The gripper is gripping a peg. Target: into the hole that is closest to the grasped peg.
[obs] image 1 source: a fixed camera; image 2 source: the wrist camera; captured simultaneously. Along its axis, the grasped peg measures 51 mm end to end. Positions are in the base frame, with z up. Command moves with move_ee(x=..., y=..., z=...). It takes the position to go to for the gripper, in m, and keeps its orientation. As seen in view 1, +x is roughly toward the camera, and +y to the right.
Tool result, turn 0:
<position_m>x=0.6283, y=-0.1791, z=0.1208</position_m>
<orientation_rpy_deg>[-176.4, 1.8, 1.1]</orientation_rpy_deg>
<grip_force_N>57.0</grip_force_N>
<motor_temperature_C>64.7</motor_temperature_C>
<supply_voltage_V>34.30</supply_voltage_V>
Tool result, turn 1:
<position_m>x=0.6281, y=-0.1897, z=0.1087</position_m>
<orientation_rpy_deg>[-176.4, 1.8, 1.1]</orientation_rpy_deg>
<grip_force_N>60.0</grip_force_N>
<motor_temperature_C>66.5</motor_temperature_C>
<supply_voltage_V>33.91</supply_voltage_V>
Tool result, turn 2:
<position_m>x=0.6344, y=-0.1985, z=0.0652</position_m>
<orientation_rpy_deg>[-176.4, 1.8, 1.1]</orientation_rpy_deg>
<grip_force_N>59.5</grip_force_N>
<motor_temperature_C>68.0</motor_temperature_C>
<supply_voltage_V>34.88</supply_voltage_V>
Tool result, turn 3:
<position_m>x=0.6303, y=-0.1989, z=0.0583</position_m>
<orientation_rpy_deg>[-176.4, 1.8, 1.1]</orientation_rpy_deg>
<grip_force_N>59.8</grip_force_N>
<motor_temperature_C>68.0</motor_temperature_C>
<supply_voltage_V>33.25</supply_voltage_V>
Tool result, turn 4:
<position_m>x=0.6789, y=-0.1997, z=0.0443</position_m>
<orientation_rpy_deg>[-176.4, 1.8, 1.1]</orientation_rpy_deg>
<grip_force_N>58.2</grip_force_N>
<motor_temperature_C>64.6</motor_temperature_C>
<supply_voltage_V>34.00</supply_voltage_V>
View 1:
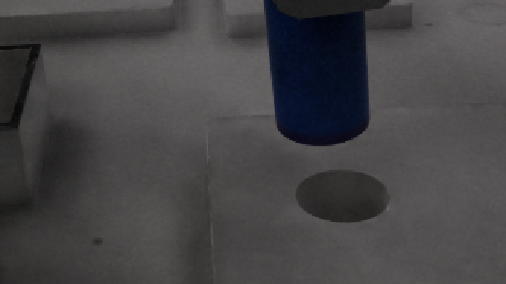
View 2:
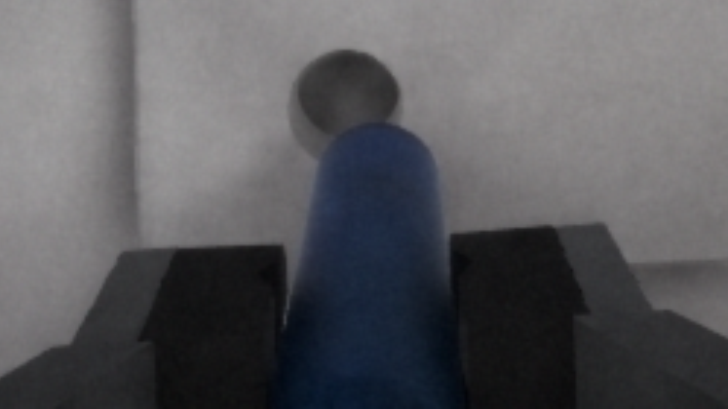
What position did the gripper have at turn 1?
x=0.6281, y=-0.1897, z=0.1087
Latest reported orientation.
[-176.4, 1.8, 1.1]
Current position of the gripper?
x=0.6789, y=-0.1997, z=0.0443
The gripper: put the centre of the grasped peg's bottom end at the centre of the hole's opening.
move_ee(x=0.6737, y=-0.1954, z=0.0255)
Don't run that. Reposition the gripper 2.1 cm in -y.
move_ee(x=0.6789, y=-0.2207, z=0.0443)
